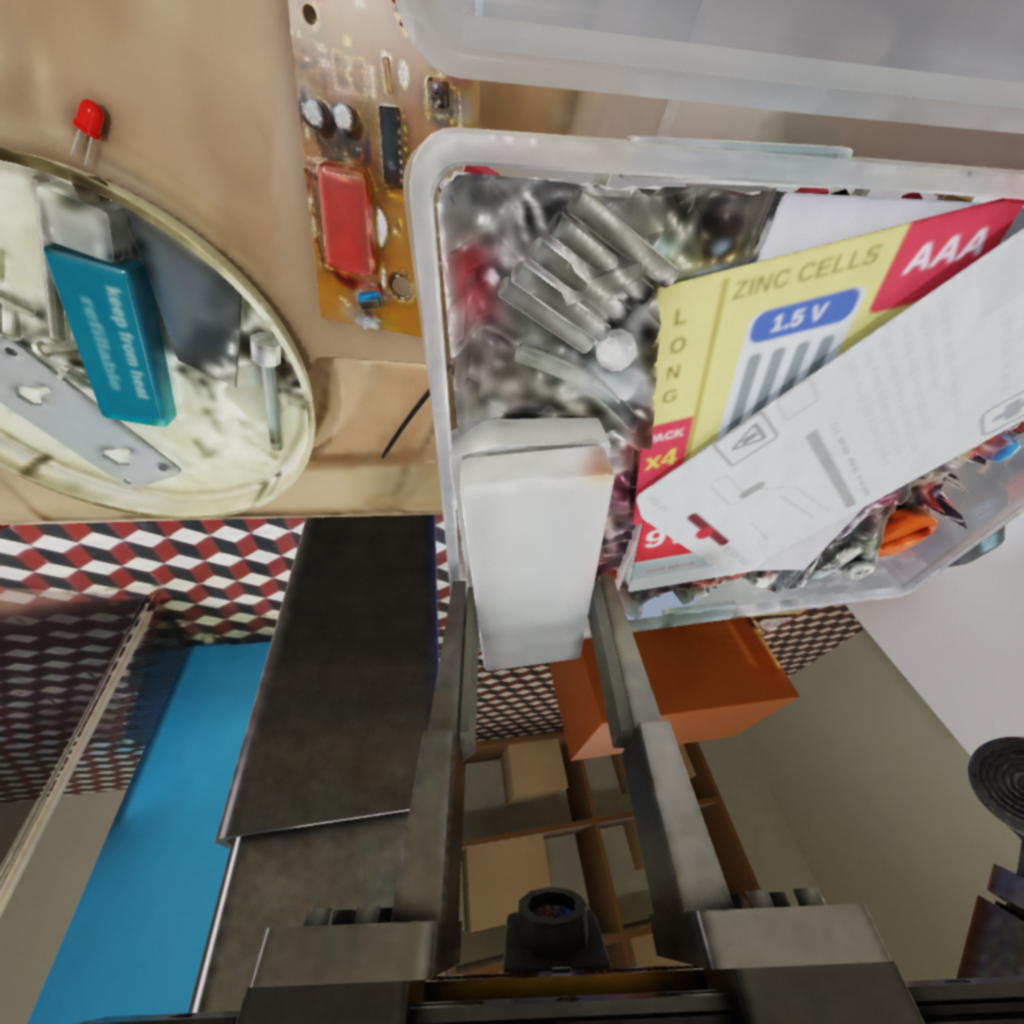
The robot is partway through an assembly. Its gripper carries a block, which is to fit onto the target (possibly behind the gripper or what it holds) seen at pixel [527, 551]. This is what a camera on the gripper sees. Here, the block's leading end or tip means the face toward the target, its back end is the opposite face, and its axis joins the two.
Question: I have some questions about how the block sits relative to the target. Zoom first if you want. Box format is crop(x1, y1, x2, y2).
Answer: crop(300, 320, 640, 660)
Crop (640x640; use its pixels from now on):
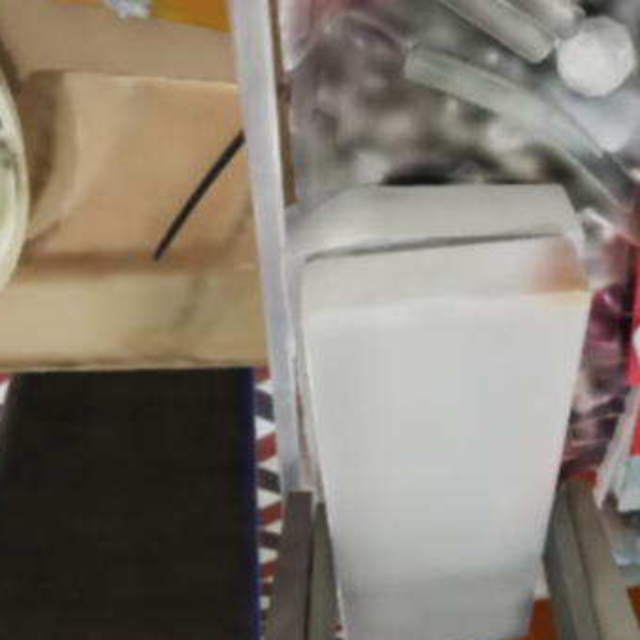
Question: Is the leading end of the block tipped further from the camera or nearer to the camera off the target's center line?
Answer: further
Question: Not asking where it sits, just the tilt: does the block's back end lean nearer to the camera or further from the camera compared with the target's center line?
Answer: nearer
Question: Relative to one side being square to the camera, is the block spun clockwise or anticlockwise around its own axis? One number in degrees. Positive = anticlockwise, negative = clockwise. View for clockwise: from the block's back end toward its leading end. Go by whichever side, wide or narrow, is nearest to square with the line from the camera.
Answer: -9
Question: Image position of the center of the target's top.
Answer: [428, 435]
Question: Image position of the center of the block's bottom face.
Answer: [435, 464]
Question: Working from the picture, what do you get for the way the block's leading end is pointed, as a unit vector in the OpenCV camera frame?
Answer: [-0.13, -0.66, 0.74]
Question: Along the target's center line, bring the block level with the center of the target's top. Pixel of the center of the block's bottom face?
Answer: [428, 435]
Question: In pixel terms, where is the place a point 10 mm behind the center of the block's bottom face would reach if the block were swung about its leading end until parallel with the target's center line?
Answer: [447, 516]
